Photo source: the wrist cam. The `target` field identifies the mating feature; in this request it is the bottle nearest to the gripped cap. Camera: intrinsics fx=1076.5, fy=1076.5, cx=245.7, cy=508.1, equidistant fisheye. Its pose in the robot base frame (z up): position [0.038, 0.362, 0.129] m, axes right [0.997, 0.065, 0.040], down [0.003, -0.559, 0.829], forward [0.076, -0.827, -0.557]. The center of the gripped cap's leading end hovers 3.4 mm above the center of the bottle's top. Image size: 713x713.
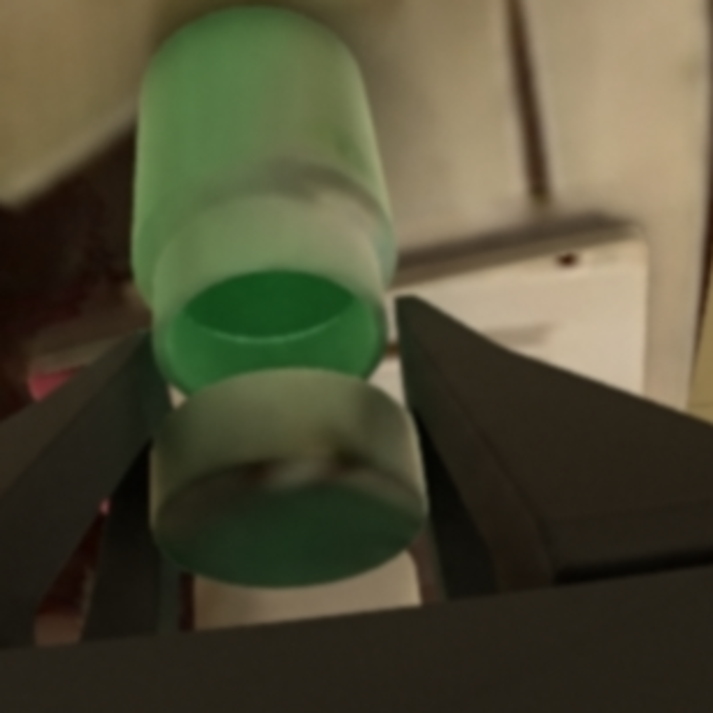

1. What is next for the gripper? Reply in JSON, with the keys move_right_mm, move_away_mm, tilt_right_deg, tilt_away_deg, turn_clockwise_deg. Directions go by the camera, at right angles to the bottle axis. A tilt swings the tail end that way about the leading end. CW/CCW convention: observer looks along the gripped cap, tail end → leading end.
{"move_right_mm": -0.5, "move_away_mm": -12.5, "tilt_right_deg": 0, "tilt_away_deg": -4, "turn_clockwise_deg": 0}

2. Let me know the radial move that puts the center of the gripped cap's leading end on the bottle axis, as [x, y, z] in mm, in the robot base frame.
[-2.2, 12.3, 0.0]

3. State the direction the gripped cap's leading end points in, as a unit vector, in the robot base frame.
[-0.01, 0.07, -1.00]

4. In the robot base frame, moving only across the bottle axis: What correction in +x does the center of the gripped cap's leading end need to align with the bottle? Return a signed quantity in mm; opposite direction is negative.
-2.2

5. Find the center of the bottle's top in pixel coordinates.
(271, 348)

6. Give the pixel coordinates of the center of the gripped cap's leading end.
(284, 445)

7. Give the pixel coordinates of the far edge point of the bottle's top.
(277, 422)

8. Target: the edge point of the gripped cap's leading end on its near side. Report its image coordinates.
(278, 365)

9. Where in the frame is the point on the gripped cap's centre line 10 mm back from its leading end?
(290, 524)

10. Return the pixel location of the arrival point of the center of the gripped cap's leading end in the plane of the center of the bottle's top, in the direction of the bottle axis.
(282, 422)

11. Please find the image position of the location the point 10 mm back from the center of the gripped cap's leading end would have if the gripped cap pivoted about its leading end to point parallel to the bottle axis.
(289, 520)

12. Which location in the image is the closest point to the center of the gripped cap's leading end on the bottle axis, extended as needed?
(273, 373)

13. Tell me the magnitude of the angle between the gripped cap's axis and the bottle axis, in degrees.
4°
